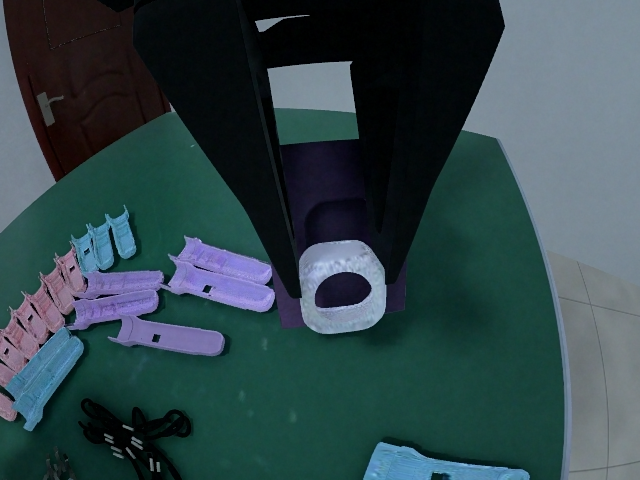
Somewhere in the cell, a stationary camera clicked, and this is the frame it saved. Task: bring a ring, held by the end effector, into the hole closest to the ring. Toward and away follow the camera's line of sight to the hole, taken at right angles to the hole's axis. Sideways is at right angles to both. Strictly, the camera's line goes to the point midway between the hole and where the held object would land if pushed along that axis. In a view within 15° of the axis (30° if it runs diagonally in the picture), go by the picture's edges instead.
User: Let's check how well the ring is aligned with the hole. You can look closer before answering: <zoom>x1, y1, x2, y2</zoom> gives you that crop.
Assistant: <zoom>230, 130, 450, 350</zoom>
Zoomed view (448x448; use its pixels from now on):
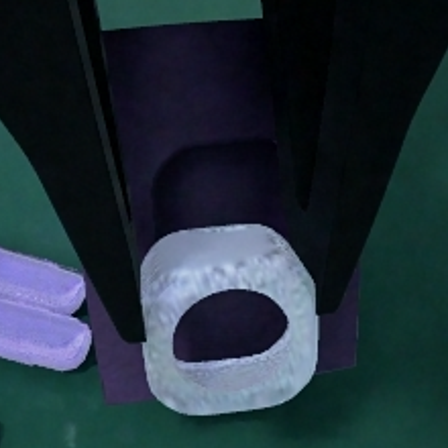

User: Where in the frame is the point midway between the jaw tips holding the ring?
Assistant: x=226, y=312

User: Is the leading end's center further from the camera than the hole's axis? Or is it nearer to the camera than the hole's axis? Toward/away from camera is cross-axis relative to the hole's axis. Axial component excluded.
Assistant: Further

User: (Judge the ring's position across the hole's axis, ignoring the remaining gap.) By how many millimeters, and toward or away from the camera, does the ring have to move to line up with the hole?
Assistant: 6.7 mm toward the camera.

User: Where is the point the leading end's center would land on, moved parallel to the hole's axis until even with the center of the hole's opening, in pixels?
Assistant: x=205, y=267

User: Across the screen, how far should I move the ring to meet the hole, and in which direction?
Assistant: 9.0 mm to the right

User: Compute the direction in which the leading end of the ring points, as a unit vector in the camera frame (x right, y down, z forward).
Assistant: [-0.06, -0.31, 0.95]

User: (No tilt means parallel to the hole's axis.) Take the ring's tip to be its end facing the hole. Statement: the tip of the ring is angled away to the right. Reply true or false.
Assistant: true

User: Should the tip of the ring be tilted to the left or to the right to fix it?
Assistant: The tip should be tilted to the left.

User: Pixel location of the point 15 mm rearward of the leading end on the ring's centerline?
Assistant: x=232, y=343

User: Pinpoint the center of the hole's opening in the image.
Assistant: x=230, y=215

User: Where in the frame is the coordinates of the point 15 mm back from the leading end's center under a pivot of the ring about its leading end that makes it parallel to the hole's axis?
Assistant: x=239, y=342
